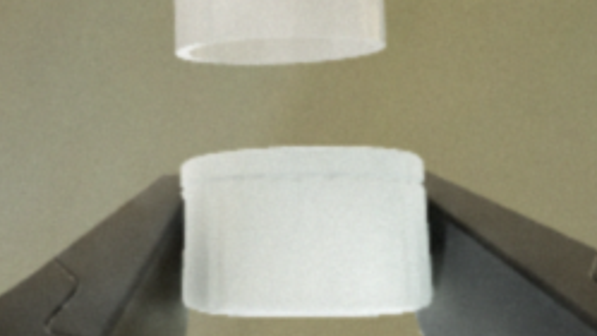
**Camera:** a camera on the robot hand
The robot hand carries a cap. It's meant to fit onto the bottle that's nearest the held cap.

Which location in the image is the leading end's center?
(299, 162)
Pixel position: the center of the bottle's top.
(279, 51)
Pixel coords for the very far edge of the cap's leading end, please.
(299, 174)
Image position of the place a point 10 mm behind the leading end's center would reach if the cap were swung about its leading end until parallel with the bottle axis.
(301, 236)
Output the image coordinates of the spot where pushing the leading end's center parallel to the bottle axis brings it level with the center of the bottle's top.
(296, 65)
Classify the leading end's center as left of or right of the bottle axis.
Right
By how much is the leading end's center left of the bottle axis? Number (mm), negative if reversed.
-2
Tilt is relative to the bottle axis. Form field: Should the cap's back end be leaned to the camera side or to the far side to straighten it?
The back end should be leaned 8° to the far side.
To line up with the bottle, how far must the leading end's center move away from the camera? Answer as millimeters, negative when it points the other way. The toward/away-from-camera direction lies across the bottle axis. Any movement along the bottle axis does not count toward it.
-14
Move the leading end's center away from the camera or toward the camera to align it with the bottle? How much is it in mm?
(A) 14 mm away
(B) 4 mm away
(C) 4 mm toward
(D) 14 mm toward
D
